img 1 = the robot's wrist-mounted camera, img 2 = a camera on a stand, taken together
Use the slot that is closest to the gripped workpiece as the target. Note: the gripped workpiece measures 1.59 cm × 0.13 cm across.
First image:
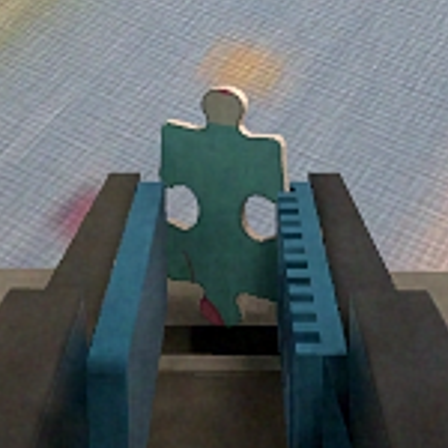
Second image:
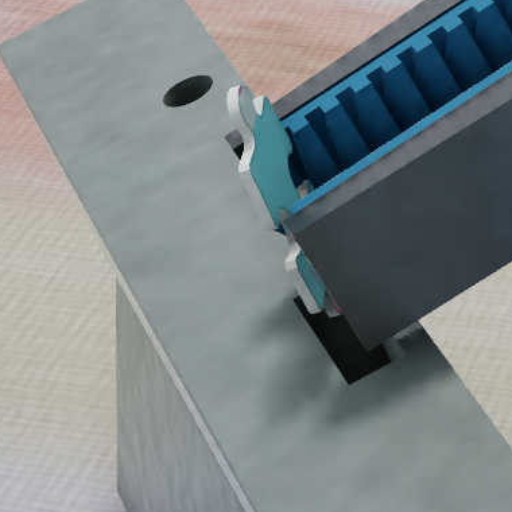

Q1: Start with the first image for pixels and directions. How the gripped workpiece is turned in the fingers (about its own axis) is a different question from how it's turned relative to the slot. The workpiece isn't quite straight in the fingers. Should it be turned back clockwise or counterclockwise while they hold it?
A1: It should be turned back counterclockwise, 24 degrees.
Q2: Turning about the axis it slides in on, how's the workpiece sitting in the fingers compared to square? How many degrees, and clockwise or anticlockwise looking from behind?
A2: 24 degrees clockwise
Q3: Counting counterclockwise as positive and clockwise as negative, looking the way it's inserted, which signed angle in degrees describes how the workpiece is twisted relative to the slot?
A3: -24°
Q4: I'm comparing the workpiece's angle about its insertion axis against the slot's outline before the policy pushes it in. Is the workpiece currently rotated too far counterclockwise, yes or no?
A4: No.
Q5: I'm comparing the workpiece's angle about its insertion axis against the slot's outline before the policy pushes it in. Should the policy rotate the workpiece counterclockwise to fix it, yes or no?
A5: Yes.
